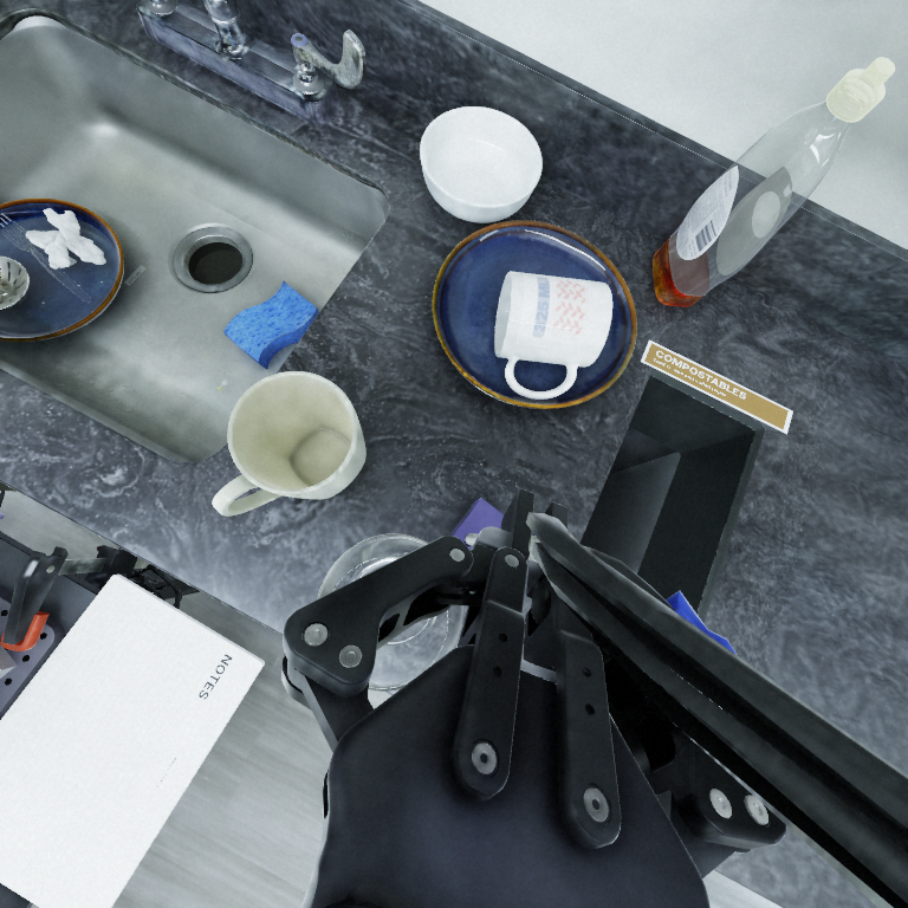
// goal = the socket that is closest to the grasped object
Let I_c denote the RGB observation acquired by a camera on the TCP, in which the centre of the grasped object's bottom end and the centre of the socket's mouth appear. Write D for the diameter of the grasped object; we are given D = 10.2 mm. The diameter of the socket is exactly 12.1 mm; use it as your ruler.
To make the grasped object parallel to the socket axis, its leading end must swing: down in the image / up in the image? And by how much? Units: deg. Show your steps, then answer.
Leading end at (470,539)
50 mm back along its center line: (479,540)
If it were straight, that would be at (480,539)
The difference has a component of 1.3 px down in the image
At about 1.34 px/mm, that's 1.3 / 1.34 = 1.0 mm
Its rear end leans asin(1.0 / 50) = 1° that way, so its leading end points up in the image
Answer: Down, 1 degree
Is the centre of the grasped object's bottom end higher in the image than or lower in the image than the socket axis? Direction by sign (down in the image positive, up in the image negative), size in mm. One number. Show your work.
Leading end at (470,539), socket at (471,540)
Gap along the axis ≈ 0.4 mm
Pushed straight in, it lands at (470,539)
Its miss has a component of 0.8 px up in the image
Scale that way ≈ 1.15 px/mm
Offset = 0.8 / 1.15 = 0.7 mm
Answer: -0.7
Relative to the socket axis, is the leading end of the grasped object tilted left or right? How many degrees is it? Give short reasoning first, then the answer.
Leading end at (470,539)
50 mm back along its center line: (479,540)
If it were straight, that would be at (480,539)
The difference has a component of 1.1 px left
At about 1.3 px/mm, that's 1.1 / 1.3 = 0.8 mm
Its rear end leans asin(0.8 / 50) = 1° that way, so its leading end points right
Answer: Right, 1 degree
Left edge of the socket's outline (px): (464,540)
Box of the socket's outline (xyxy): [464, 533, 477, 547]
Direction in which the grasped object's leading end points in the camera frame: [-0.08, 0.20, 0.98]
